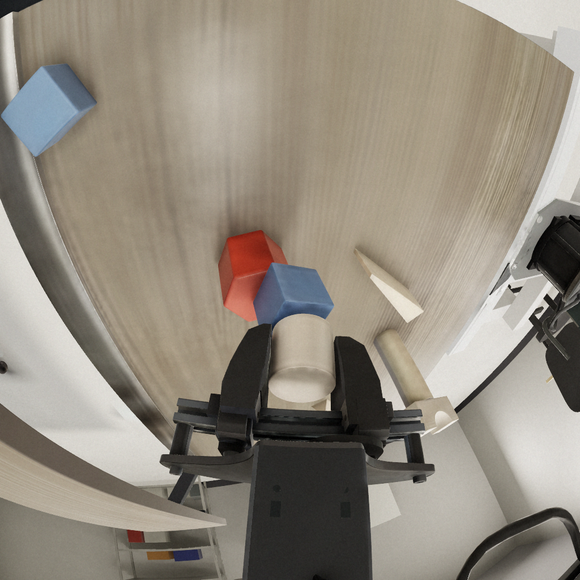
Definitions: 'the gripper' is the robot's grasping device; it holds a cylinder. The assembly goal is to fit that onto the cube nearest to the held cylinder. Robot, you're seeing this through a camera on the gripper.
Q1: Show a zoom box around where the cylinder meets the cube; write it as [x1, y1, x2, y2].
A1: [230, 290, 360, 420]
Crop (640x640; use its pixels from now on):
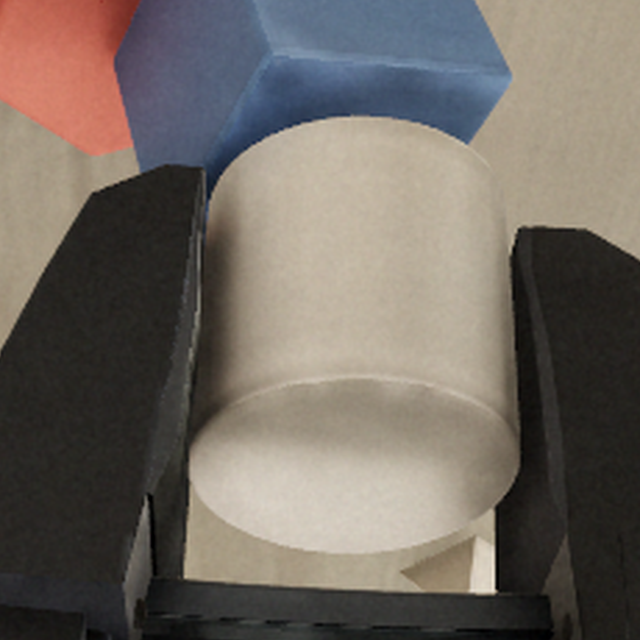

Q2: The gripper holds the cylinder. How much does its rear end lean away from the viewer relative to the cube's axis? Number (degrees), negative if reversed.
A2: -8

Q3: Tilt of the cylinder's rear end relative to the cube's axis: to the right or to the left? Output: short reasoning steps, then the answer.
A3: Leading end at (357, 220)
20 mm back along its center line: (356, 387)
If it were straight, that would be at (420, 387)
The difference has a component of 59.3 px to the left
At about 11.08 px/mm, that's 59.3 / 11.08 = 5.4 mm
Its rear end leans asin(5.4 / 20) = 16° that way, so its leading end points to the right
Final answer: Left

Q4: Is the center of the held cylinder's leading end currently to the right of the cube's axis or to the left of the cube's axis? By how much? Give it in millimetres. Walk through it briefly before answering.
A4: Leading end at (357, 220), cube at (336, 171)
Gap along the axis ≈ 6.6 mm
Pushed straight on, it lands at (338, 169)
Its miss has a component of 2.8 px to the right
Scale that way ≈ 9.86 px/mm
Offset = 2.8 / 9.86 = 0.3 mm
Final answer: 0.3 mm right

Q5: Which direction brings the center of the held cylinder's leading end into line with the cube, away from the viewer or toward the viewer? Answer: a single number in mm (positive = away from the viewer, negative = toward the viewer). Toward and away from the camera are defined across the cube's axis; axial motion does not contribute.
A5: 0.2
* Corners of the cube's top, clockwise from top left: (271, 49), (521, 79), (388, 269), (157, 258)
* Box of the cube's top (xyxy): [157, 49, 521, 269]
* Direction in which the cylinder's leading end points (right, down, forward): [0.03, -0.65, 0.76]
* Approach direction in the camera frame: [-0.26, -0.68, 0.69]
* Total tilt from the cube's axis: 17°
